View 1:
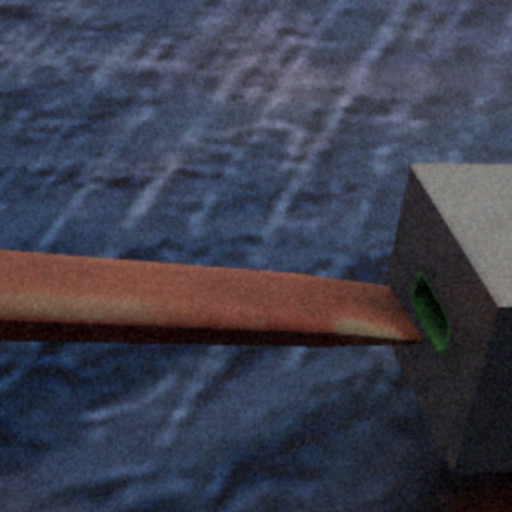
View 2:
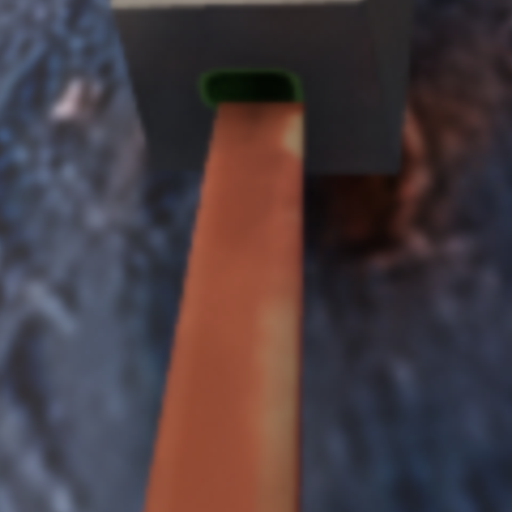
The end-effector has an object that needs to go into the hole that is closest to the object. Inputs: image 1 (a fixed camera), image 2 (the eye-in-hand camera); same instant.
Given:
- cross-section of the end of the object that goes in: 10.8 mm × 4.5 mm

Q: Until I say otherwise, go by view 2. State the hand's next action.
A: Tilt the object's rear end 5° to the left and 15° away from the viewer, pivoting on its leading end. Roll it 7° anticlockwise, as seen from its rear end. Move the object 2 mm to the left and 3 mm away from the viewer. Then guide it straight in.
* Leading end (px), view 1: [404, 314]
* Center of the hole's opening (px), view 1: [430, 313]
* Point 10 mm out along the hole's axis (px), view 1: [357, 315]
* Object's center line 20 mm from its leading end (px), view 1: [267, 307]
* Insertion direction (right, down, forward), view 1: [0.94, -0.03, 0.33]
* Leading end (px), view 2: [261, 105]
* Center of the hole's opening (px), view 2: [249, 90]
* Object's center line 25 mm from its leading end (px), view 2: [246, 240]
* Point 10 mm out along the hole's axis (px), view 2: [232, 151]
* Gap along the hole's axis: 5 mm
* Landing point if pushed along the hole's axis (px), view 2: [268, 76]
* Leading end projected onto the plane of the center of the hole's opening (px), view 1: [440, 313]
